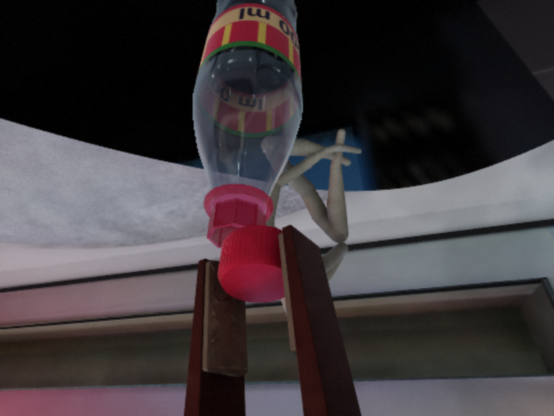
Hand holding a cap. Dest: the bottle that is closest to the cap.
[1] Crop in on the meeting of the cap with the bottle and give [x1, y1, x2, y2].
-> [140, 160, 350, 370]
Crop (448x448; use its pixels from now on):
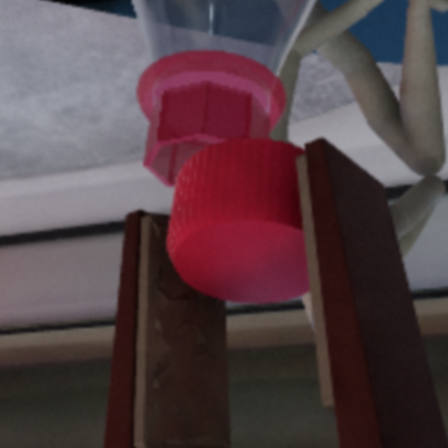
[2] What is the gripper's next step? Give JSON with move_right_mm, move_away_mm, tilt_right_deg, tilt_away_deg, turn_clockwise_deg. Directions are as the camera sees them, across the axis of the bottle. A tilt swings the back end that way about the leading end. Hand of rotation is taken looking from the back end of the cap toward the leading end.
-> {"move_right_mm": -10.1, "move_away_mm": 5.6, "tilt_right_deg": 1, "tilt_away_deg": 10, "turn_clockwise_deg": 0}
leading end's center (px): (256, 190)
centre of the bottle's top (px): (205, 166)
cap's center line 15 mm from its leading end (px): (252, 260)
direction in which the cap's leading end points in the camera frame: [0.00, -0.71, 0.70]
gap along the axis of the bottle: 7.6 mm
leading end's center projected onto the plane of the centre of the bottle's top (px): (257, 156)
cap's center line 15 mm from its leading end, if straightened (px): (253, 266)
